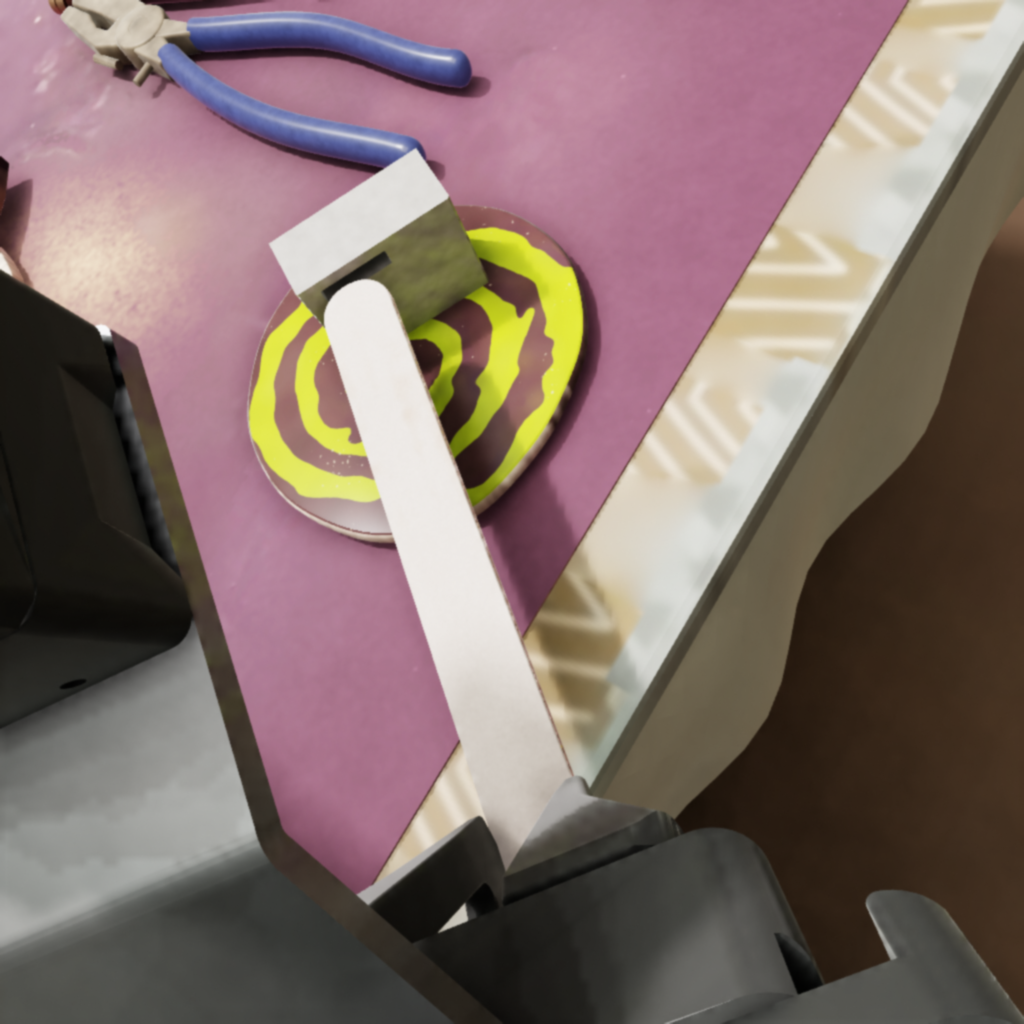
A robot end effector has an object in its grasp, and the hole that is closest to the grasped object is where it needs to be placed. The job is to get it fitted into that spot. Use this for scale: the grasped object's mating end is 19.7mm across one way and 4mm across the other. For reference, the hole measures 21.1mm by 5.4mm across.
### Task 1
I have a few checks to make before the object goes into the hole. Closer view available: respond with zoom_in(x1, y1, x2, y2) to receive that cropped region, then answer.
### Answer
zoom_in(180, 180, 470, 470)
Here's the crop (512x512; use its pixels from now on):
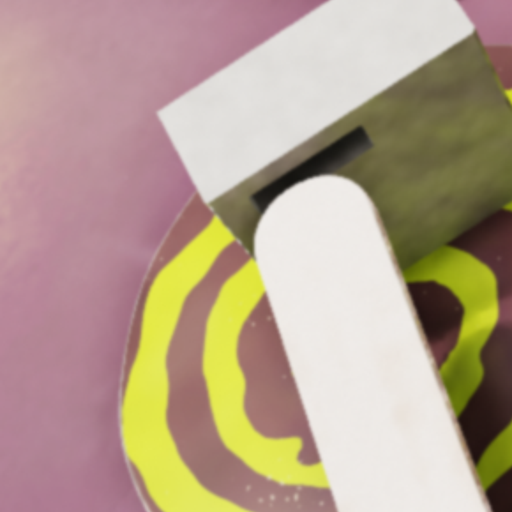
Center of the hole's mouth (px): (311,171)
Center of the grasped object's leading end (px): (301,190)
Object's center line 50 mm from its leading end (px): (393,453)
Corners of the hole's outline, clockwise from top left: (247,198), (361,124), (375,145), (263,217)
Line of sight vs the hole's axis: 46.4 degrees
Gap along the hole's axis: 4.2 mm
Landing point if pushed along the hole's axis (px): (291,172)
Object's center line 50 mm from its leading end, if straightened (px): (438,429)
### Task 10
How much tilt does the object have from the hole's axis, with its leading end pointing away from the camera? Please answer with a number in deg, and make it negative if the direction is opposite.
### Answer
-0.4
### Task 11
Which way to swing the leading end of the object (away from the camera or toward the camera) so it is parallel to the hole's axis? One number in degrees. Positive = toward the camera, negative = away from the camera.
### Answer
-0.4
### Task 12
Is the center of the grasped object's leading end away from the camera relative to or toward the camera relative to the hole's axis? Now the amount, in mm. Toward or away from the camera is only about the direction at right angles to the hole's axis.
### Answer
Toward, 2.0 mm
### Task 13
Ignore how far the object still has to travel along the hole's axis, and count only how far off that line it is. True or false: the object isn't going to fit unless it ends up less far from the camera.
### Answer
False
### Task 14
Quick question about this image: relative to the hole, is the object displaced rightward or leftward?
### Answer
It's displaced leftward.
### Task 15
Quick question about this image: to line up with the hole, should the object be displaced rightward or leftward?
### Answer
It should be displaced rightward.
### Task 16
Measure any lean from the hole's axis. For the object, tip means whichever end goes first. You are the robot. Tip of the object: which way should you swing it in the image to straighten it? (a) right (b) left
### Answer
b
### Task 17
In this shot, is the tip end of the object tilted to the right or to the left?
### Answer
It's tilted to the right.
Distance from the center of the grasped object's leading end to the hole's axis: 3.5 mm
